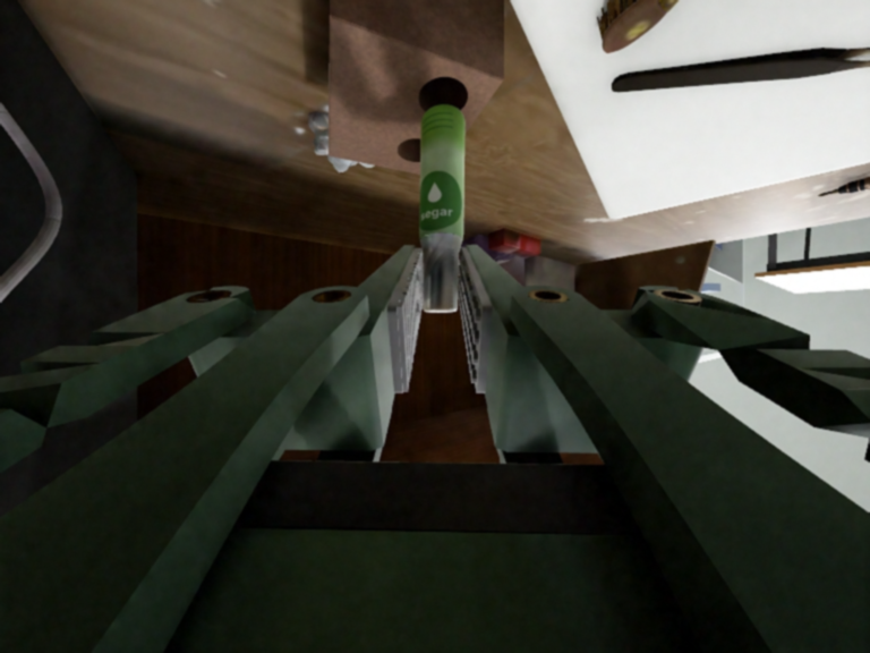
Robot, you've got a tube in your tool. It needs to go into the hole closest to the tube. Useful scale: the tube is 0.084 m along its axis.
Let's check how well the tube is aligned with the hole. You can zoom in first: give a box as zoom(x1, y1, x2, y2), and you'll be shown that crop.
zoom(310, 40, 570, 300)
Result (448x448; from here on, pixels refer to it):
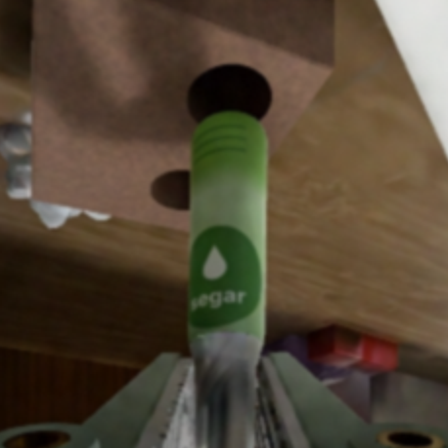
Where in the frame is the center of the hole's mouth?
(228, 101)
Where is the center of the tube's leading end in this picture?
(228, 137)
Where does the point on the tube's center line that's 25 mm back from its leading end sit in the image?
(229, 235)
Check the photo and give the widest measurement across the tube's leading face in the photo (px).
75
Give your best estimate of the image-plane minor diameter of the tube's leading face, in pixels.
56
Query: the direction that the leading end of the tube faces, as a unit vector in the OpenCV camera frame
[0.00, -1.00, 0.02]
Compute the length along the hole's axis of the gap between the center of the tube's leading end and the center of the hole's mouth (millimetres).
7.1
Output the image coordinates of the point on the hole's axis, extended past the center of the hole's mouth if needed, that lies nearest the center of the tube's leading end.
(228, 129)
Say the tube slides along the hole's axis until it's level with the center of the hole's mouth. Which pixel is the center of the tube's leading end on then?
(228, 110)
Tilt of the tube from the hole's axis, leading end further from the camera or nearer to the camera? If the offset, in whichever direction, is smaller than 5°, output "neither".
neither
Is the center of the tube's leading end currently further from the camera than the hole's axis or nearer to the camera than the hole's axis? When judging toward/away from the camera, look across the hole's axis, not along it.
further
